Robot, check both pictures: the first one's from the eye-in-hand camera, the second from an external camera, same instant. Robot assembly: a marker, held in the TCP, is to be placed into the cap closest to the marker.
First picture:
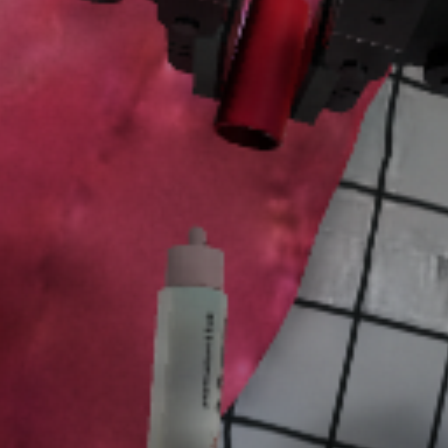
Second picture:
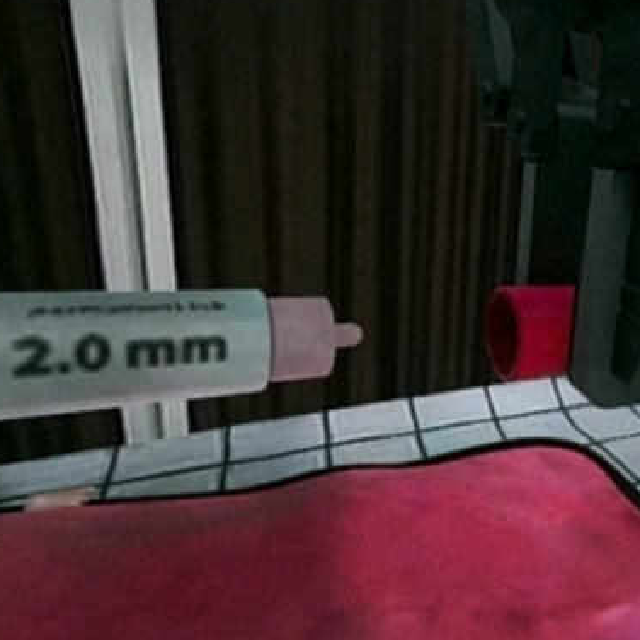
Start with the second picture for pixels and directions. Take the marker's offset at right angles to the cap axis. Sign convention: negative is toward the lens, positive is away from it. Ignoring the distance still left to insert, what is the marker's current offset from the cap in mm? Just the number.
5.4
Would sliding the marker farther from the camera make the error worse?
Yes
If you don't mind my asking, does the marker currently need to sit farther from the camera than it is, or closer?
closer
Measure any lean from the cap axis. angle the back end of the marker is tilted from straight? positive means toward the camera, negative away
+12°
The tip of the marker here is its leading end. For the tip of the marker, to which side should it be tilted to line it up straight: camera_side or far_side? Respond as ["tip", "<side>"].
["tip", "camera_side"]
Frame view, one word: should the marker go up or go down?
down
